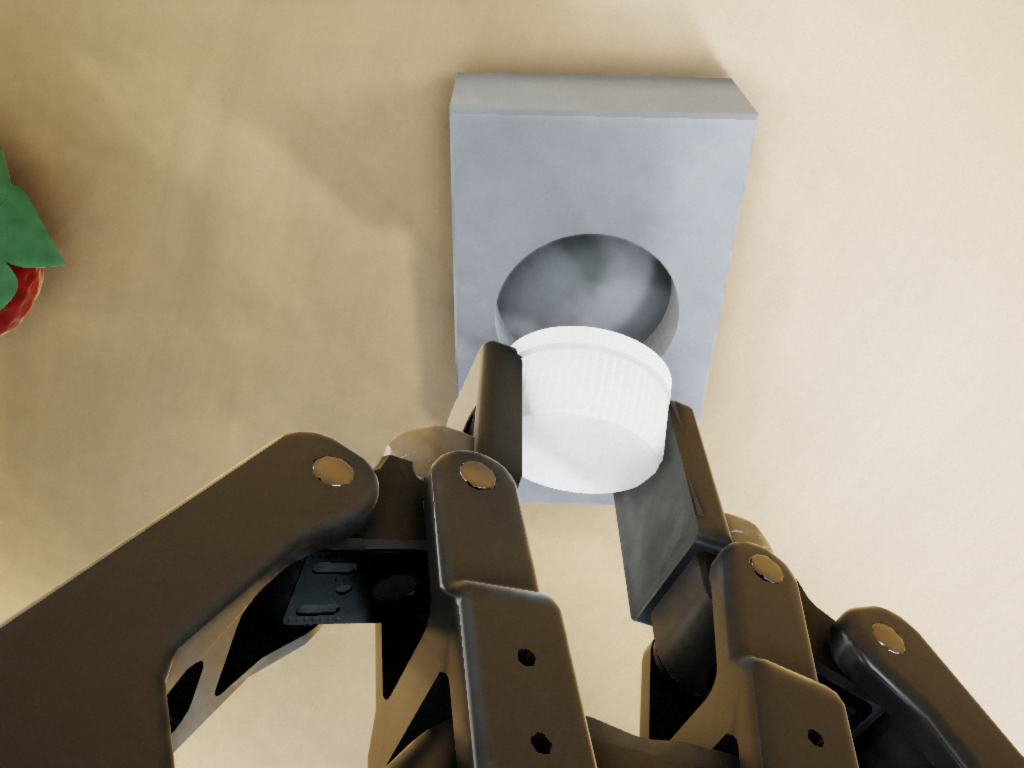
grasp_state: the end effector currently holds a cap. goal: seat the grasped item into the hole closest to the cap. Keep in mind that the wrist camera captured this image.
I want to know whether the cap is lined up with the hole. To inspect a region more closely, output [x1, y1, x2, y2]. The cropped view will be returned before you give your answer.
[360, 210, 730, 580]
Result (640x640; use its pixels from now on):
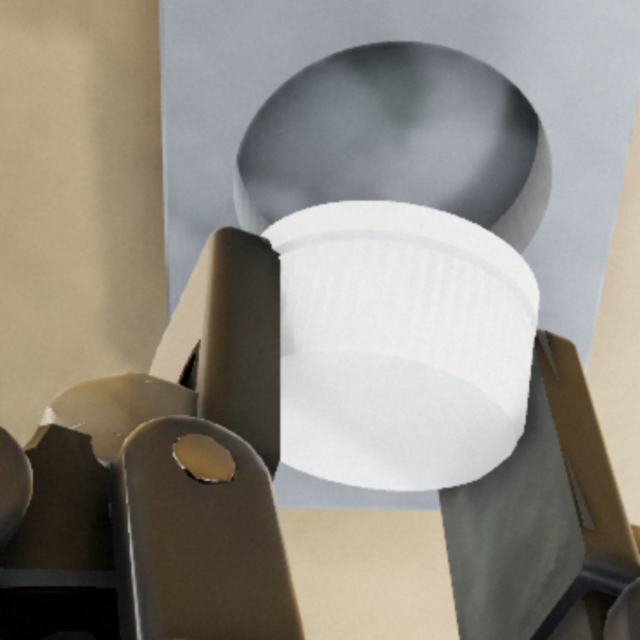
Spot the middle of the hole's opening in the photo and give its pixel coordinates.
[392, 187]
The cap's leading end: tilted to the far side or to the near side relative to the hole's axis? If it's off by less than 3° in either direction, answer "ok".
Near side
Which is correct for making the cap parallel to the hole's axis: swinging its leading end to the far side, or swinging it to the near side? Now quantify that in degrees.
Far side, 21°
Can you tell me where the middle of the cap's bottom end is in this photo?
[390, 288]
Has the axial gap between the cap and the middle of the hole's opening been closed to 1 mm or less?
No
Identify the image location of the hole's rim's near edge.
[374, 42]
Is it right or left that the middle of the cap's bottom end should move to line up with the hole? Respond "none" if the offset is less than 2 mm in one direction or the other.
none
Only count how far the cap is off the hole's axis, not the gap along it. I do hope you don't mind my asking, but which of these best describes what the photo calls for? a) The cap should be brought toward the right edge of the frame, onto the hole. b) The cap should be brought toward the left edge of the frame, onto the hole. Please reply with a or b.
a
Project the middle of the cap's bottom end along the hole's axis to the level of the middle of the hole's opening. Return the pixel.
[381, 209]
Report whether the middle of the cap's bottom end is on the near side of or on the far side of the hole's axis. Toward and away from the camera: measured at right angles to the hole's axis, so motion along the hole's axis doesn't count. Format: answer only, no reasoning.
Far side
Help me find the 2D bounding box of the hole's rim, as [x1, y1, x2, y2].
[233, 41, 551, 316]
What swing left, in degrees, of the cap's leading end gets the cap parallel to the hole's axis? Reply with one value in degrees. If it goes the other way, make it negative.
13
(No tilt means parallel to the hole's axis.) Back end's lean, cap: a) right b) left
b
